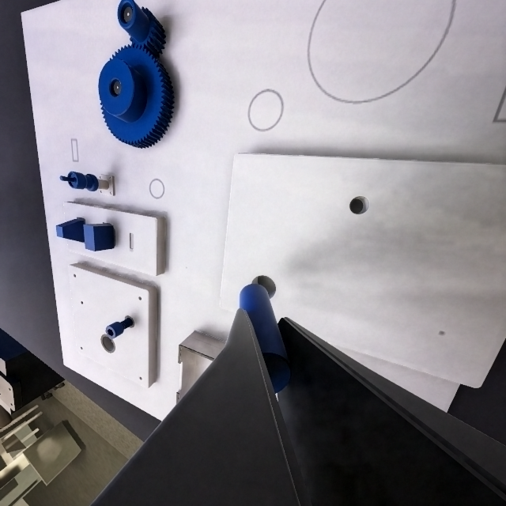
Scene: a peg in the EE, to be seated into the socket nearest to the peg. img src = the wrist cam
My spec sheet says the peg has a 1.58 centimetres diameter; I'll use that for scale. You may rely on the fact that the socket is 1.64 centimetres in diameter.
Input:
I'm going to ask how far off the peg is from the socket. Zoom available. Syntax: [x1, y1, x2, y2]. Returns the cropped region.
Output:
[150, 250, 280, 380]
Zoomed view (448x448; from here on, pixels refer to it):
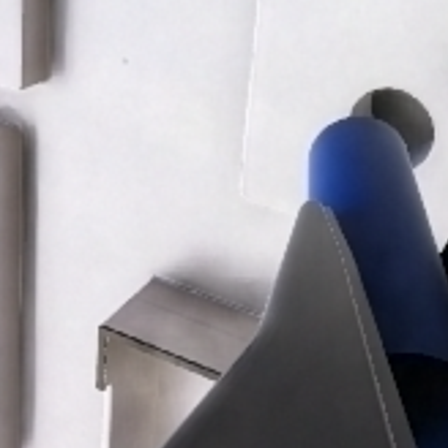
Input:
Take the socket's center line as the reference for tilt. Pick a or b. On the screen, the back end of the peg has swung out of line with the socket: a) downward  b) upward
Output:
a
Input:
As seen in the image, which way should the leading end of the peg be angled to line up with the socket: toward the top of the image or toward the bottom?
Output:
bottom
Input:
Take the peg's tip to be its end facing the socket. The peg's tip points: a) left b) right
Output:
a
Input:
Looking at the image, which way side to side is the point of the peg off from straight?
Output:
Left
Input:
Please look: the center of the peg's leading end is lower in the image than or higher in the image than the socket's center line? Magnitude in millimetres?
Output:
Higher, 3.3 mm
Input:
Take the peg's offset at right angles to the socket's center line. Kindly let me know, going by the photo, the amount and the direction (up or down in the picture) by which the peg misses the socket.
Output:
Up, 3.3 mm
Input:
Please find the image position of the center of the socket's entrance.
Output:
(390, 130)
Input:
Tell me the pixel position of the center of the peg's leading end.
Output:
(357, 160)
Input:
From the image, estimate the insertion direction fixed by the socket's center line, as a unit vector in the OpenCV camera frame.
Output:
[0.33, -0.18, 0.93]
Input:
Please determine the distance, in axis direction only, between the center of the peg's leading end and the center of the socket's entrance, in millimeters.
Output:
22.4 mm
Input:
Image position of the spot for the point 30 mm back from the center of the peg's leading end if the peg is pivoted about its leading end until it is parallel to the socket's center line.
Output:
(273, 263)
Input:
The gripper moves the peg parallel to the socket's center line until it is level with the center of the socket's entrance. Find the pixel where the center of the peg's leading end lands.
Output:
(395, 114)
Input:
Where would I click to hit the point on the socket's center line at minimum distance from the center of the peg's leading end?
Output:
(352, 179)
